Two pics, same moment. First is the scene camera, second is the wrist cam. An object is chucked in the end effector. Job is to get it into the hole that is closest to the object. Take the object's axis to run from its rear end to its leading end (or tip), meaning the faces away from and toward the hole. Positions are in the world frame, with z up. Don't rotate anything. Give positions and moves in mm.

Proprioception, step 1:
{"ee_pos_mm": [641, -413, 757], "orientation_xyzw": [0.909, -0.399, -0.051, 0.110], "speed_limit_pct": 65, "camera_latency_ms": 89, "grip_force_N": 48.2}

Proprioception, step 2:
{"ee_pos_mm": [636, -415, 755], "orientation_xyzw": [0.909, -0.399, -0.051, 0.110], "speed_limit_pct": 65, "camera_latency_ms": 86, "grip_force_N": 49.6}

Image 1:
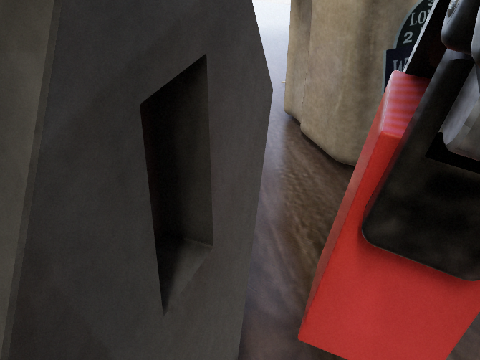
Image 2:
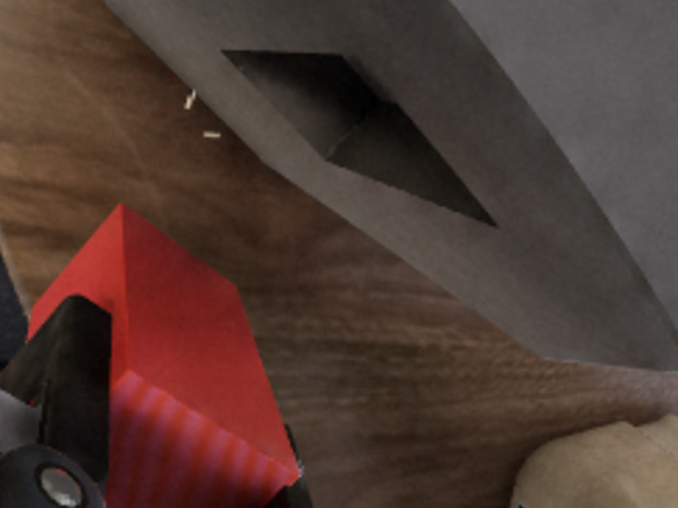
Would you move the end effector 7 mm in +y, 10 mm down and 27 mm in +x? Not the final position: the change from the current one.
[27, 7, -10]
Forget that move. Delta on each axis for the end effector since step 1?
[-5, -2, -2]
